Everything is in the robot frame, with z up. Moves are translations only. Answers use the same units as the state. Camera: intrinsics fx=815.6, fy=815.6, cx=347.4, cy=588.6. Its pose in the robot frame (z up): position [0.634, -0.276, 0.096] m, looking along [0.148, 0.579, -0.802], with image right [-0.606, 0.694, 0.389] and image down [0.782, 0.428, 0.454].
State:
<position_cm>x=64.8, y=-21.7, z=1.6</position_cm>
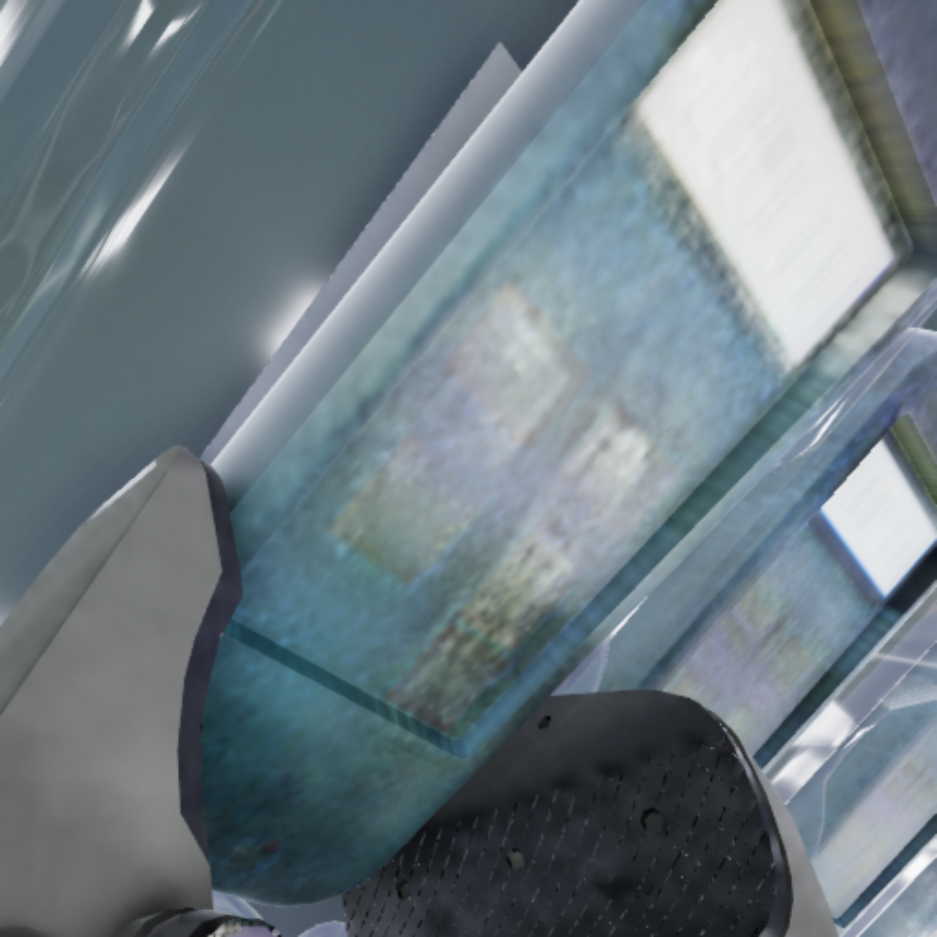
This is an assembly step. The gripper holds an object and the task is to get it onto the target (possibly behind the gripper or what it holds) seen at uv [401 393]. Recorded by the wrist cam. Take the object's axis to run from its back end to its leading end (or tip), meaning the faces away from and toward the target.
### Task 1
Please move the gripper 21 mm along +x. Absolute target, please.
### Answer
x=66.9, y=-21.7, z=1.6
